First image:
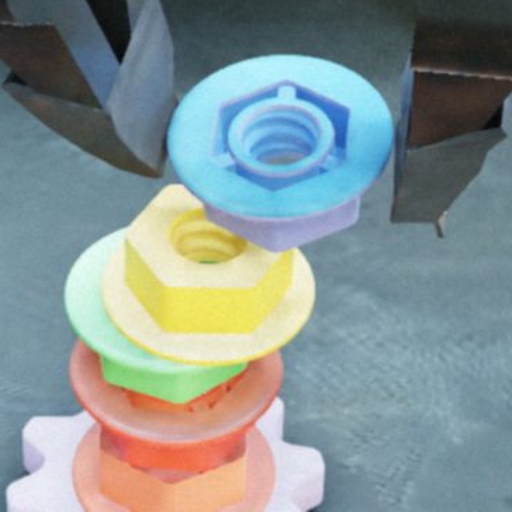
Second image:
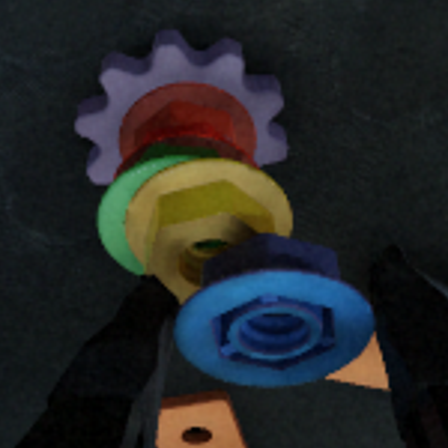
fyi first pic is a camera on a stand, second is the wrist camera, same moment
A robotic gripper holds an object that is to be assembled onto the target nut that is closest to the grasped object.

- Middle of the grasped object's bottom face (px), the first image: (284, 188)
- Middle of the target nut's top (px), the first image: (209, 234)
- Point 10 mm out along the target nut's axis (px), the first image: (210, 187)
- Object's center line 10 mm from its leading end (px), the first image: (280, 144)
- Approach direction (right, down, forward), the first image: [-0.03, 0.75, 0.66]
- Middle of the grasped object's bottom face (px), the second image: (272, 280)
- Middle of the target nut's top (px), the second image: (210, 264)
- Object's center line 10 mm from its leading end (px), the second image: (274, 324)
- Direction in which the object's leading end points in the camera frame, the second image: [0.02, -0.54, 0.84]
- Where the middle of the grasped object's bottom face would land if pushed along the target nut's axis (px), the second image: (267, 247)
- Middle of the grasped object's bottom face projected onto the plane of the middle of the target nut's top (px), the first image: (281, 231)
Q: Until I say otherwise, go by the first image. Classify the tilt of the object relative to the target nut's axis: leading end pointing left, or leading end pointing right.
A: Right
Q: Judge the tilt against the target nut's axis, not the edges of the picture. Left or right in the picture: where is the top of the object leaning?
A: Left
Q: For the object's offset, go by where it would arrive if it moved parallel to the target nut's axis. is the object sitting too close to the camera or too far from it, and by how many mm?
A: too far from the camera, 1.4 mm
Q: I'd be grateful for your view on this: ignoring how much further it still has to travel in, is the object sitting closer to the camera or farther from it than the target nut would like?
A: farther
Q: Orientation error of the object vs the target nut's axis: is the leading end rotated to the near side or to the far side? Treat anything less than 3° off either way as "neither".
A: Far side
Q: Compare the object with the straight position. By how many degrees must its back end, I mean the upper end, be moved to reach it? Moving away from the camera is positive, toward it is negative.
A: +5°
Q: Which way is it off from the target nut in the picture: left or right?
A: Right
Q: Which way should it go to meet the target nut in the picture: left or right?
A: Left
